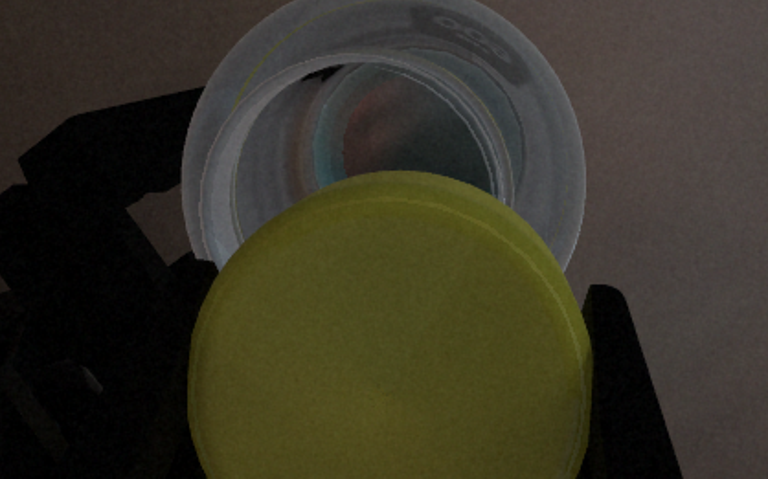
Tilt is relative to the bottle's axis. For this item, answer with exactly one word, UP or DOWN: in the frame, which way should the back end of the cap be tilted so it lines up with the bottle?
UP
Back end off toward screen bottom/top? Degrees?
Toward screen bottom, 2°
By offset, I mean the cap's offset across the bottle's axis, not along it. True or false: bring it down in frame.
False
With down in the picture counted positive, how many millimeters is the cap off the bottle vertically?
16 mm
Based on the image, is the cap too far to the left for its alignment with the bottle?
No
